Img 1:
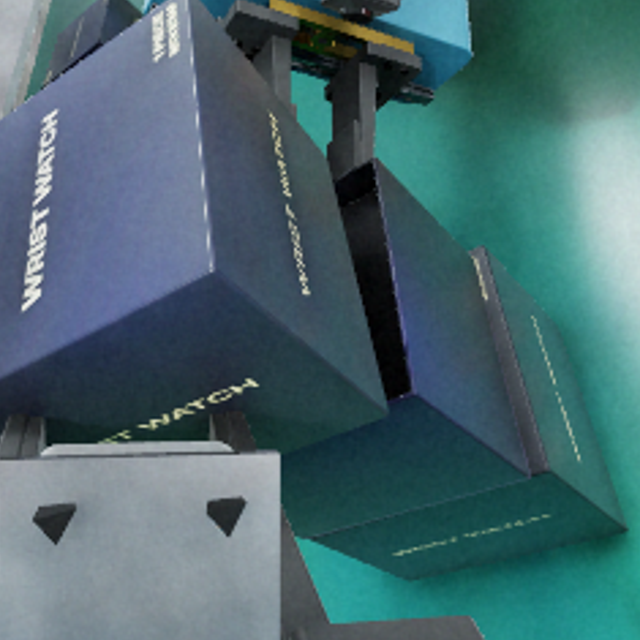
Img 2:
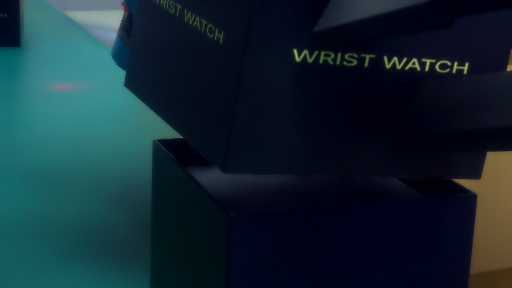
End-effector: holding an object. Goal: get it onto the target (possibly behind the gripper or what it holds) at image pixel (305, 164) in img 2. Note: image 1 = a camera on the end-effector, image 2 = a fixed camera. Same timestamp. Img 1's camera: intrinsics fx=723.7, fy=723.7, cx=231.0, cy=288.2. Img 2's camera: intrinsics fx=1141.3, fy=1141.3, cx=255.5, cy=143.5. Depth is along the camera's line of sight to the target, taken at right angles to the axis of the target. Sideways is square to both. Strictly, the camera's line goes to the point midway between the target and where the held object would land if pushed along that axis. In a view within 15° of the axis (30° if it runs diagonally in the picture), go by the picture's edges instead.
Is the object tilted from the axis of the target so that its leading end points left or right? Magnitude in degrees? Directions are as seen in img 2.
left, 7°
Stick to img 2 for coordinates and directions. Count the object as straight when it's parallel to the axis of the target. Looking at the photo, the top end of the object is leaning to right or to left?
right
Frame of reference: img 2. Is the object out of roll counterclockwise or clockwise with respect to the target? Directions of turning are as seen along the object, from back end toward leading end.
counterclockwise
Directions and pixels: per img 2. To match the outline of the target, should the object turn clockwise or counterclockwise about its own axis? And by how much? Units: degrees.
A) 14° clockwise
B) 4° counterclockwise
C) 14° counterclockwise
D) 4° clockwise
D
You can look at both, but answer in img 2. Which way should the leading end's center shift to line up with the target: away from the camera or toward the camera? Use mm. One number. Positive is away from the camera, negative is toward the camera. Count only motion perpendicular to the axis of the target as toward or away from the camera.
11.8
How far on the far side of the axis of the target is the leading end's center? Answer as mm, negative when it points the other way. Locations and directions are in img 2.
-11.8
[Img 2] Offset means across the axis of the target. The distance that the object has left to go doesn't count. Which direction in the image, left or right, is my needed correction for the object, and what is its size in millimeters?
Right, 4.7 mm
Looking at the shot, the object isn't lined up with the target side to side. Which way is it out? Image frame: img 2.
Left
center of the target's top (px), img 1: (273,317)
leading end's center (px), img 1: (219,330)
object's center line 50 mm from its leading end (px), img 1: (107,248)
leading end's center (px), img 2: (293,131)
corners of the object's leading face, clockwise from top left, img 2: (122,86), (345,99), (482,180), (223,174)
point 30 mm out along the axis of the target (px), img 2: (310,81)
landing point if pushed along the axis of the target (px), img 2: (291,173)
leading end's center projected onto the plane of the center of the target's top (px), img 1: (252,351)
